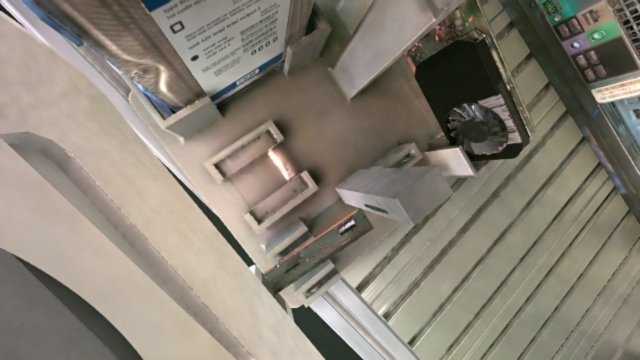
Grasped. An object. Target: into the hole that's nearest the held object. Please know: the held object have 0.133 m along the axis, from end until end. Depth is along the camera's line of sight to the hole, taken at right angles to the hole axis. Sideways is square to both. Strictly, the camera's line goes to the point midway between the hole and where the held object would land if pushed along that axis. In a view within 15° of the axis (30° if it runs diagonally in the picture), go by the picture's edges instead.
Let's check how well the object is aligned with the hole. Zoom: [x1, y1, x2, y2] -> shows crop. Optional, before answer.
[210, 130, 440, 360]
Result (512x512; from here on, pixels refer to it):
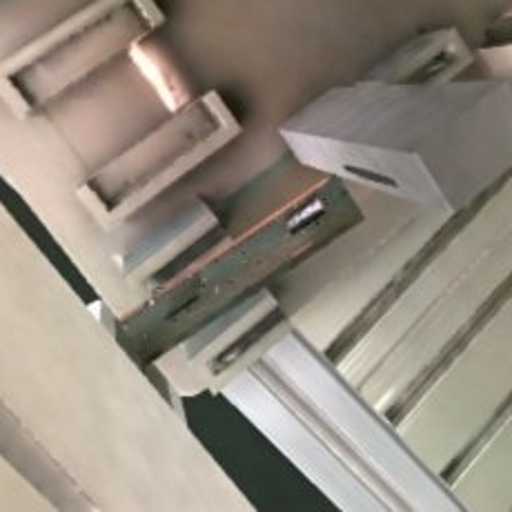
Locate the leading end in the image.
(348, 192)
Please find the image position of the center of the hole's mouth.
(367, 174)
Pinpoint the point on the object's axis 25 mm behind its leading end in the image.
(262, 250)
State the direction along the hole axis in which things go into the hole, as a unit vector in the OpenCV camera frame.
[0.80, -0.58, 0.18]
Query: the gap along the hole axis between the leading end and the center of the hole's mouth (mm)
12
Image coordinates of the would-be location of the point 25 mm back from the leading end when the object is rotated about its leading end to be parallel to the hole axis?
(265, 258)
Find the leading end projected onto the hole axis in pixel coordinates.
(333, 201)
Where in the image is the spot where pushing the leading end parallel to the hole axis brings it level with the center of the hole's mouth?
(386, 162)
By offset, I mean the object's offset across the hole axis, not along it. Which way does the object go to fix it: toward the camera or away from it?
Away from the camera, 20 mm.
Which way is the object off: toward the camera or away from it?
Toward the camera, 20 mm.
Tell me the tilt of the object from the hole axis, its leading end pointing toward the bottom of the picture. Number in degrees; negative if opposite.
4.3
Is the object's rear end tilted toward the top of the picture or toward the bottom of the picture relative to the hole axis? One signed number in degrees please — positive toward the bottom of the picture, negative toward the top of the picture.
-4.3
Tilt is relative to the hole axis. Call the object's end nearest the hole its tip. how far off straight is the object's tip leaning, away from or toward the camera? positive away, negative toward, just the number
-13.6°
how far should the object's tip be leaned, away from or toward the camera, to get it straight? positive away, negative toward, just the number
+13.6°
